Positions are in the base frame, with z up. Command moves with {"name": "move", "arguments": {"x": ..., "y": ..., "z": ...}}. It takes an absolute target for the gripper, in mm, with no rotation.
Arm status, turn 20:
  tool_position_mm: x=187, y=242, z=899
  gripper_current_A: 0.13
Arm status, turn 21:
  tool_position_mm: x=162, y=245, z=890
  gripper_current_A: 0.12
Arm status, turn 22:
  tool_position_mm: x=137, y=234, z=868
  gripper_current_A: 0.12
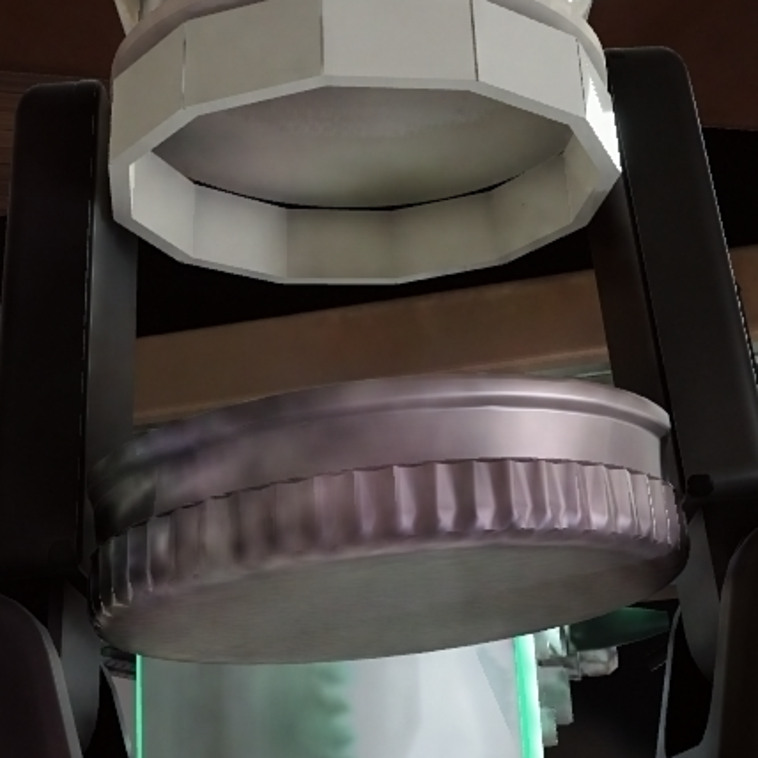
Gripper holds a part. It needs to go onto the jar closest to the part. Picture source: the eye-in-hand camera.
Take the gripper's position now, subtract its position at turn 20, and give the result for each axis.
x=-50, y=-8, z=-31

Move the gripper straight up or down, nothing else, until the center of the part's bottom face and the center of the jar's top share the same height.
{"name": "move", "arguments": {"x": 137, "y": 234, "z": 849}}
